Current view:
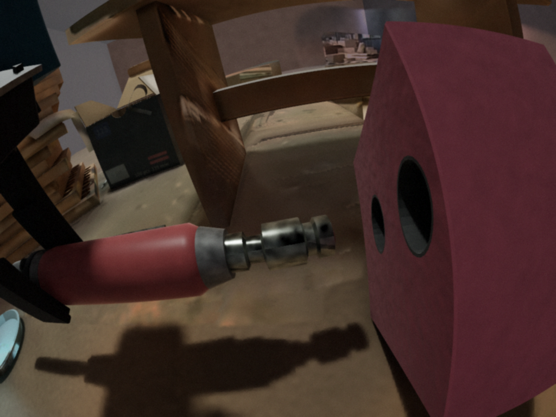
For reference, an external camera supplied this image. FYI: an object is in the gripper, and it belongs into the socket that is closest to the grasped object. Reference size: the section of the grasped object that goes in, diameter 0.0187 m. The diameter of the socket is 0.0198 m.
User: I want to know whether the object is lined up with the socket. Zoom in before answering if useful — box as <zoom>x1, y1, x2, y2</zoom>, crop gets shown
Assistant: <zoom>130, 70, 450, 390</zoom>
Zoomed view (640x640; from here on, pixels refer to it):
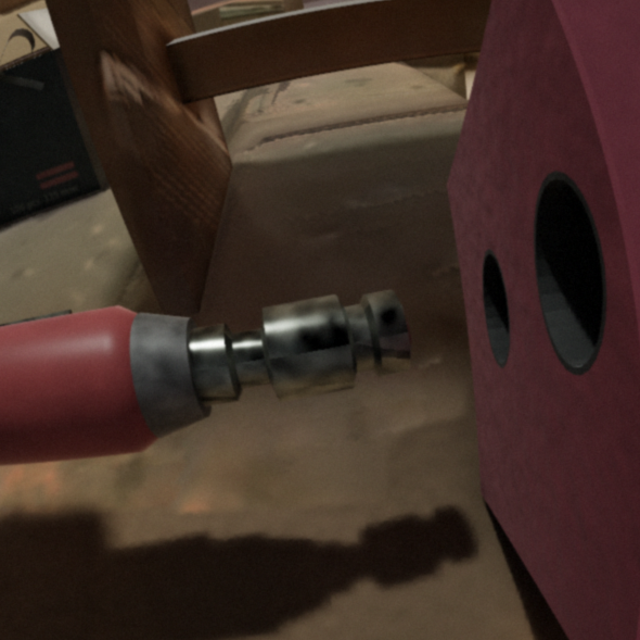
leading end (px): (403, 329)
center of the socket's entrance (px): (495, 308)
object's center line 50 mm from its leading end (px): (131, 378)
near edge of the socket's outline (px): (507, 306)
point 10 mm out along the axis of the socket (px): (441, 315)
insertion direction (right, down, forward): [0.98, -0.12, -0.18]
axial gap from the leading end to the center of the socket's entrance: 17.2 mm
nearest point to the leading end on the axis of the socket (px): (402, 320)
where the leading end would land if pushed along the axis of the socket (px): (496, 318)
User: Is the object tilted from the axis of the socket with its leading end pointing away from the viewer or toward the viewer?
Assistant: away
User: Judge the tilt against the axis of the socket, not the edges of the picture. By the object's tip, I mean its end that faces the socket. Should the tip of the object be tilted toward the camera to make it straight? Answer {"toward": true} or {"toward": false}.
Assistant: {"toward": true}
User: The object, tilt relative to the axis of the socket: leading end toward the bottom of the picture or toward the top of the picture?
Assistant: up
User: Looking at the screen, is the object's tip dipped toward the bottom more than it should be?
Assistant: No
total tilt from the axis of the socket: 13°
